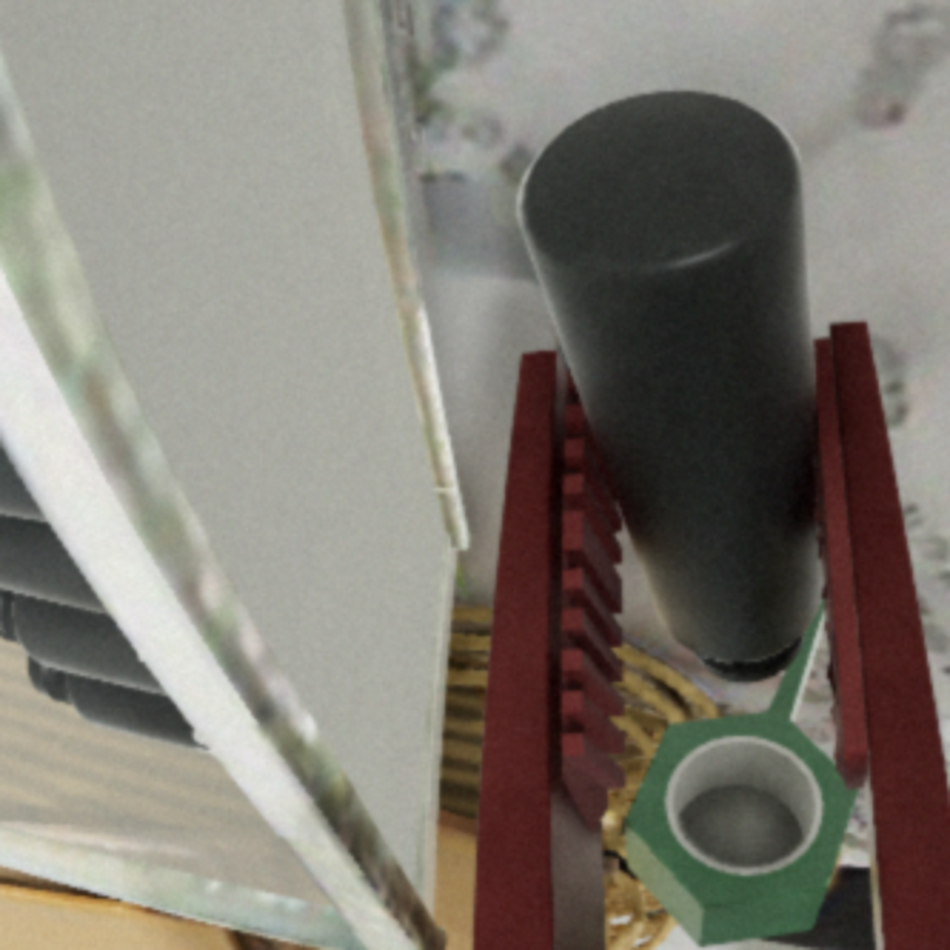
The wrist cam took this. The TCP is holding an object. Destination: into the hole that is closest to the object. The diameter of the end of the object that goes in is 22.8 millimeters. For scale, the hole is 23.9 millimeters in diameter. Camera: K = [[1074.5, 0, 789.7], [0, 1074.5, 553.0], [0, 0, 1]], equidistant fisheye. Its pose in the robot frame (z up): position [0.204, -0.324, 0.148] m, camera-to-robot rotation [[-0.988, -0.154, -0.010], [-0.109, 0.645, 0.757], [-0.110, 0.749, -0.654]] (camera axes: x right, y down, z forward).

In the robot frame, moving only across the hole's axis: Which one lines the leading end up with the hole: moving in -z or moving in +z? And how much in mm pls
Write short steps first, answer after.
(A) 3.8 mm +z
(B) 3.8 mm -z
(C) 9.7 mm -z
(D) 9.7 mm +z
Move right ≈ 3.3 mm, along [-1.00, 0.00, -0.01]
Move away from the camera ≈ -9.7 mm, along [0.01, 0.00, -1.00]
z: 3.3 × -0.01 + -9.7 × -1.0 = 9.7 mm
Final answer: D

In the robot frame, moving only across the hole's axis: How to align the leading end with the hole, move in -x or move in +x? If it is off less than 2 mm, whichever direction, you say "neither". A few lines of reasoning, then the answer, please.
Move right ≈ 3.3 mm, along [-1.00, 0.00, -0.01]
Move away from the camera ≈ -9.7 mm, along [0.01, 0.00, -1.00]
x: 3.3 × -1.0 + -9.7 × 0.01 = -3.4 mm
Final answer: -x

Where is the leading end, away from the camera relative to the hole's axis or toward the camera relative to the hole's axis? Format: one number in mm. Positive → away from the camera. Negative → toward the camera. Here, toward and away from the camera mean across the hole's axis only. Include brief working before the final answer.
Leading end at x=748, y=632, hole at x=744, y=803
Gap along the axis ≈ 34.9 mm
Pushed straight in, it lands at x=732, y=751
Its miss has a component of 49.7 px away from the camera
Scale that way ≈ 5.13 px/mm
Offset = 49.7 / 5.13 = 9.7 mm
Final answer: 9.7

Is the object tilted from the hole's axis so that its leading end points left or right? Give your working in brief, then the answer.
Leading end at x=748, y=632
50 mm back along its center line: x=705, y=433
If it were straight, that would be at x=783, y=367
The difference has a component of 65.5 px left
At about 9.2 px/mm, that's 65.5 / 9.2 = 7.1 mm
Its back end leans asin(7.1 / 50) = 8° that way, so its leading end points right
Final answer: right

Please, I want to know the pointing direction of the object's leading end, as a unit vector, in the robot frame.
[-0.14, 0.97, -0.21]

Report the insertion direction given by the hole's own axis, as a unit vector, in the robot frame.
[0.00, 1.00, 0.00]

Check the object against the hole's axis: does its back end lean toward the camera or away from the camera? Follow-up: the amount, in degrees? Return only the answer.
12 degrees toward

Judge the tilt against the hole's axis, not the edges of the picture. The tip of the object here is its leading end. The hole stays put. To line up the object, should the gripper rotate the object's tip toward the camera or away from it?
Rotate the tip 12° toward the camera.
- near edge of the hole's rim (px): x=735, y=867
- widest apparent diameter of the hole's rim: 143 px
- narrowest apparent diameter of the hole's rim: 125 px
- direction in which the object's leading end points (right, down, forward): [0.06, 0.49, 0.87]
